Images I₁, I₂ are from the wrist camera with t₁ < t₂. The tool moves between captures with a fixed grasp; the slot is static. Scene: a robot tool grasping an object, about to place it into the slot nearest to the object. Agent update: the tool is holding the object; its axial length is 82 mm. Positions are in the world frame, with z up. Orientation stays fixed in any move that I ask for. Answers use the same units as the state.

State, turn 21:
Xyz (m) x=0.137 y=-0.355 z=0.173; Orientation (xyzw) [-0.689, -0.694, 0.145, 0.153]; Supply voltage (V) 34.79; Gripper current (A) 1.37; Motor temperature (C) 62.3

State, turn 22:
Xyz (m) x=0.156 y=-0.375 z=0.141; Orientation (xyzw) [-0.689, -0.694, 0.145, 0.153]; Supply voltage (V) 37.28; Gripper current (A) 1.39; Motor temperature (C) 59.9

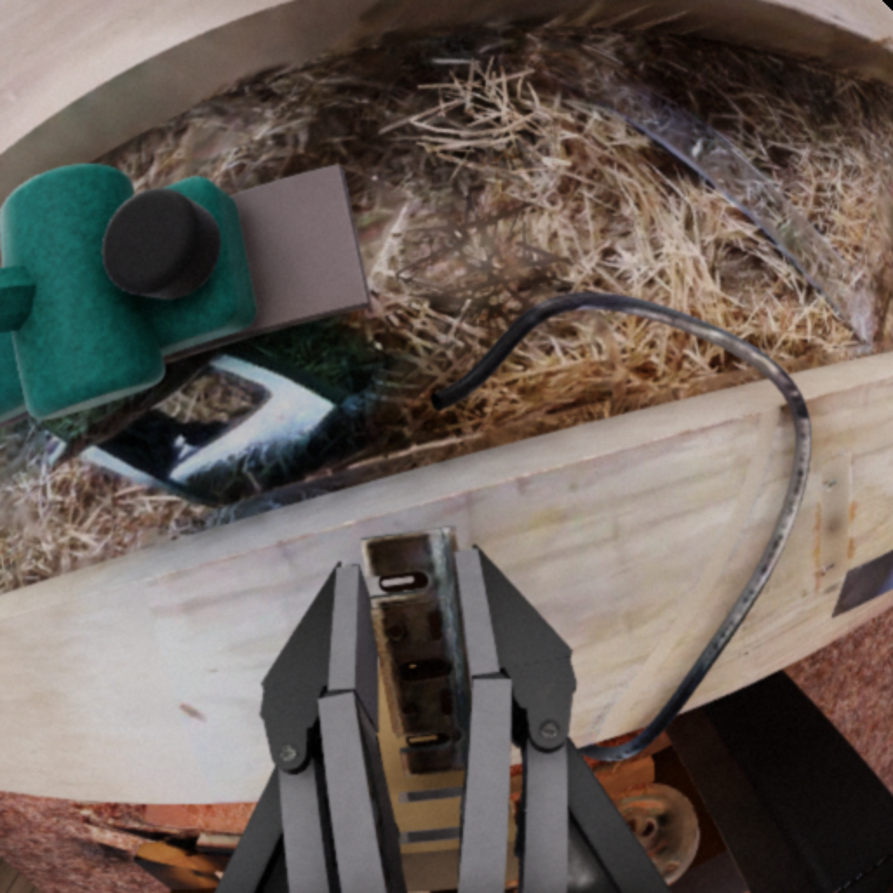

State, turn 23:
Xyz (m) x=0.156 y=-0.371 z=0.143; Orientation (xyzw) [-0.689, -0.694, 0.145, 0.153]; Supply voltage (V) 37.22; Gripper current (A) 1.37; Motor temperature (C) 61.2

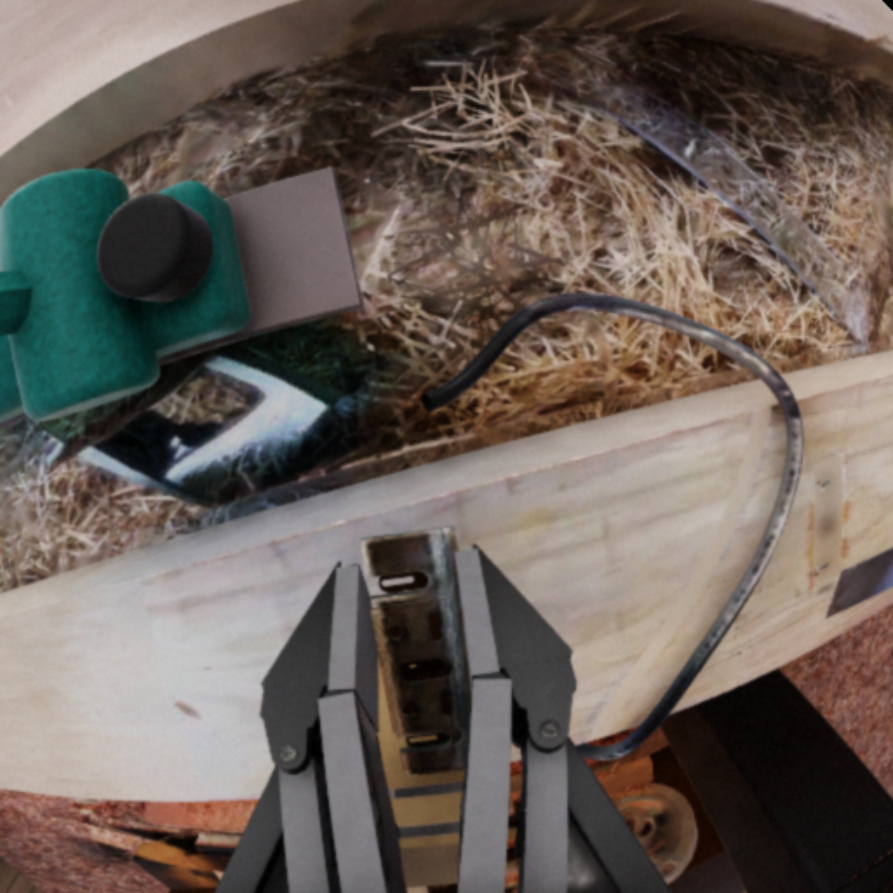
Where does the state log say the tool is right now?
x=0.156 y=-0.371 z=0.143

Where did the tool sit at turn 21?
x=0.137 y=-0.355 z=0.173
